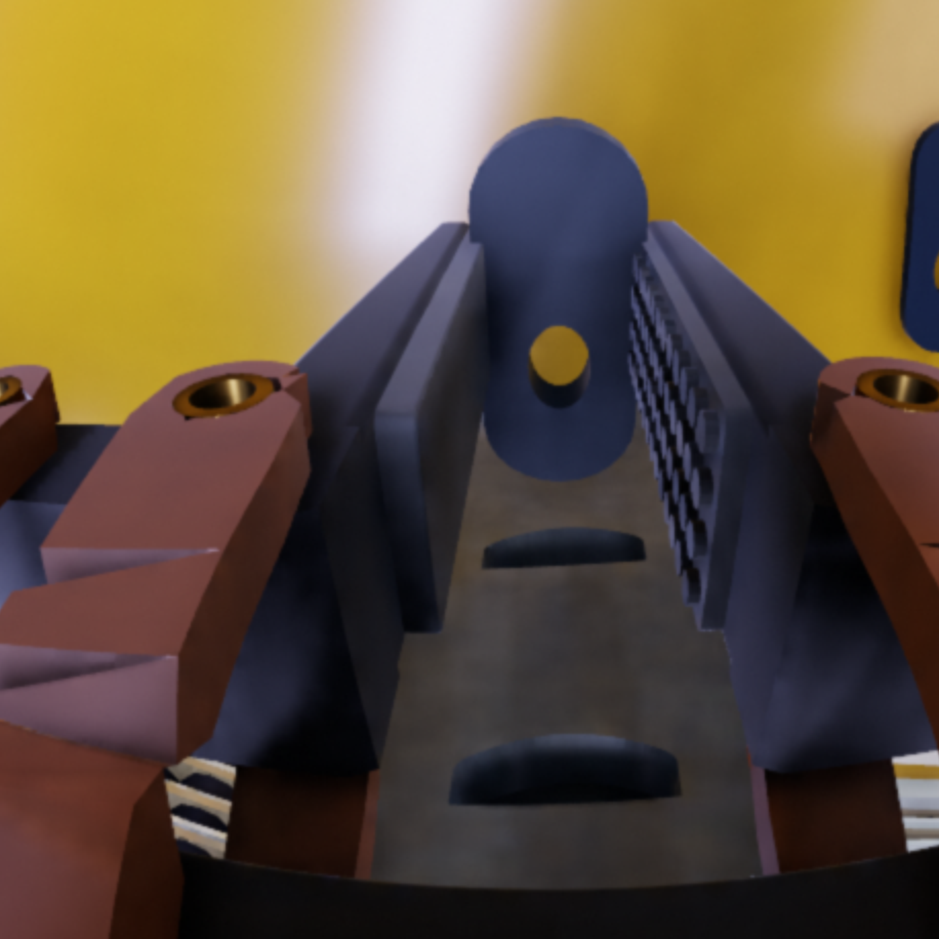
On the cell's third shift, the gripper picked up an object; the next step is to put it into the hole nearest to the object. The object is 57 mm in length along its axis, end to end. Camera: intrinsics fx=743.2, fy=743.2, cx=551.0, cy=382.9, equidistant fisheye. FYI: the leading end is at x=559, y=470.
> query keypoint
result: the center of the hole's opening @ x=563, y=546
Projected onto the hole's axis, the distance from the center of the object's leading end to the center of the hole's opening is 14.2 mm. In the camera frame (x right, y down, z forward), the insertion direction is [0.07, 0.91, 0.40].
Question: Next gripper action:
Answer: Swing the object's rear end 3° left and 10° away from the camera, pivoting on its leading end. Move the object 1.8 mm toward the camera. Then guide it straight in.
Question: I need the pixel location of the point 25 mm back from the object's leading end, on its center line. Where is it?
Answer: x=559, y=337
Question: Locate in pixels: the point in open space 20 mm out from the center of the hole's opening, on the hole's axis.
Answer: x=555, y=444
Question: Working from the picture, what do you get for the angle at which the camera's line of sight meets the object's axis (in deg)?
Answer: 50
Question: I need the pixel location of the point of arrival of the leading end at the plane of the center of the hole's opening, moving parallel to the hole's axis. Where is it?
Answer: x=565, y=539
